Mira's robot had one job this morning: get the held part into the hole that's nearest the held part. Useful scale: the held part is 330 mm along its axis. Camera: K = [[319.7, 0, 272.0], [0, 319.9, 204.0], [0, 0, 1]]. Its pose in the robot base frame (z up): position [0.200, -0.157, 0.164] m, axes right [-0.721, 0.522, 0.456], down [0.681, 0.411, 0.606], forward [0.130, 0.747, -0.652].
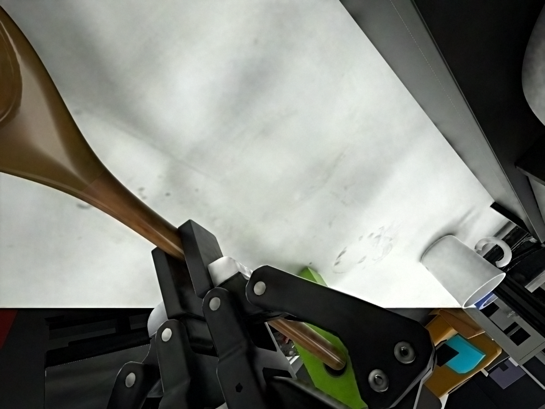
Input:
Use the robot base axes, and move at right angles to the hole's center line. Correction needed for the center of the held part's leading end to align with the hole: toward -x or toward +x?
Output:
+x

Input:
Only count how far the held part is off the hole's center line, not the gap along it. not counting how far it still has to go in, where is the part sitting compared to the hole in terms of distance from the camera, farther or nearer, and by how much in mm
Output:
nearer, 5 mm

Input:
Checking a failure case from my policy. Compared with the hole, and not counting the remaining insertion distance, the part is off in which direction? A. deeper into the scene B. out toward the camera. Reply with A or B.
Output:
B

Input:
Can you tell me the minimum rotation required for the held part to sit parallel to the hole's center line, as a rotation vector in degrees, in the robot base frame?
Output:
[-9, 0, 7]

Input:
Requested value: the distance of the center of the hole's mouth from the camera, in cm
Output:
31.7 cm

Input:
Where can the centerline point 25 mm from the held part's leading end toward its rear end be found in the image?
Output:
(326, 352)

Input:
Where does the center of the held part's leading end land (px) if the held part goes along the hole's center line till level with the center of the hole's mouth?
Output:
(339, 360)

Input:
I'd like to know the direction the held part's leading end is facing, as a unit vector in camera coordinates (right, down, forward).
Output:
[0.50, 0.58, 0.64]

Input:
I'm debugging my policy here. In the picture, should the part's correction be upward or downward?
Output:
Downward

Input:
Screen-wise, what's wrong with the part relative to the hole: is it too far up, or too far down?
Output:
It's too far up on the screen.

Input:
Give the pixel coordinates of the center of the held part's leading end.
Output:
(337, 360)

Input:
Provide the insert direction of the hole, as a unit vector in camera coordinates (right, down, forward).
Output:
[0.52, 0.41, 0.75]

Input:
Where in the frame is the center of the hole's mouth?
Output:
(334, 363)

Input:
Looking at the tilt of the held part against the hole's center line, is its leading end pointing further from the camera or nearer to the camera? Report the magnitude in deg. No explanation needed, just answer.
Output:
Nearer, 0.3°

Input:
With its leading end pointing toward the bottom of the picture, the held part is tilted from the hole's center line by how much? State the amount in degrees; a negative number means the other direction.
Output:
11.5

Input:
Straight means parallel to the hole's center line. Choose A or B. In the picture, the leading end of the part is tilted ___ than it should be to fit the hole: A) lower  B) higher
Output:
A

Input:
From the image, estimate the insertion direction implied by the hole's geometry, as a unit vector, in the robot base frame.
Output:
[0.00, 1.00, 0.00]
